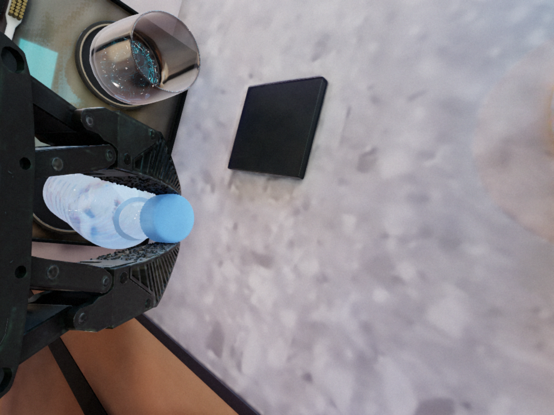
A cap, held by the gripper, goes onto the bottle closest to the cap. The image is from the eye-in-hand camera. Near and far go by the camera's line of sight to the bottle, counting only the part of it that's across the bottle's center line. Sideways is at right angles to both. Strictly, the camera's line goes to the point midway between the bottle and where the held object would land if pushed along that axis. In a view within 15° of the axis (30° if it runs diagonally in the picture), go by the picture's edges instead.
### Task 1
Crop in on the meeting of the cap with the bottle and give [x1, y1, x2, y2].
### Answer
[80, 170, 190, 280]
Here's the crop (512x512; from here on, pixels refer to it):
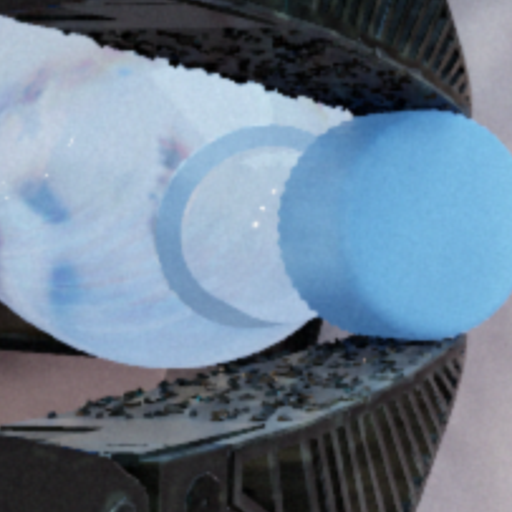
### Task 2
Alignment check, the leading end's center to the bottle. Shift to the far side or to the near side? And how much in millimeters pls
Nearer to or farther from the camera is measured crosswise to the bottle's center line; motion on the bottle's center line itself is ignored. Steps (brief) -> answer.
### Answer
Leading end at (381, 224), bottle at (296, 240)
Gap along the axis ≈ 25.5 mm
Pushed straight on, it lands at (297, 193)
Its miss has a component of 19.4 px to the near side
Scale that way ≈ 6.44 px/mm
Offset = 19.4 / 6.44 = 3.0 mm
So: 3.0 mm to the far side
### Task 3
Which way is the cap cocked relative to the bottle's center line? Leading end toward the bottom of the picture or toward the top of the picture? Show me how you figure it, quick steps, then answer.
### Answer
Leading end at (381, 224)
10 mm back along its center line: (426, 224)
If it were straight, that would be at (418, 238)
The difference has a component of 16.1 px toward the top of the picture
At about 7.67 px/mm, that's 16.1 / 7.67 = 2.1 mm
Its back end leans asin(2.1 / 10) = 12° that way, so its leading end points toward the bottom of the picture
So: Down
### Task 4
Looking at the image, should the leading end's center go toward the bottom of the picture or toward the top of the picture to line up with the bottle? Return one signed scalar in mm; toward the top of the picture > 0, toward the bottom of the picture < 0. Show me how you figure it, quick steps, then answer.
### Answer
Leading end at (381, 224), bottle at (296, 240)
Gap along the axis ≈ 25.5 mm
Pushed straight on, it lands at (297, 193)
Its miss has a component of 43.8 px toward the top of the picture
Scale that way ≈ 6.85 px/mm
Offset = 43.8 / 6.85 = 6.4 mm
So: -6.4
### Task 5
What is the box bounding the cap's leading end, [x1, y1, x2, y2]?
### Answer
[276, 114, 474, 336]
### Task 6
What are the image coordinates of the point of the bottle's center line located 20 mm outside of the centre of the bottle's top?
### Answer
(360, 267)
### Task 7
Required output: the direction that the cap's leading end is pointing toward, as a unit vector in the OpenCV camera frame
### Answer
[-0.82, 0.02, 0.57]
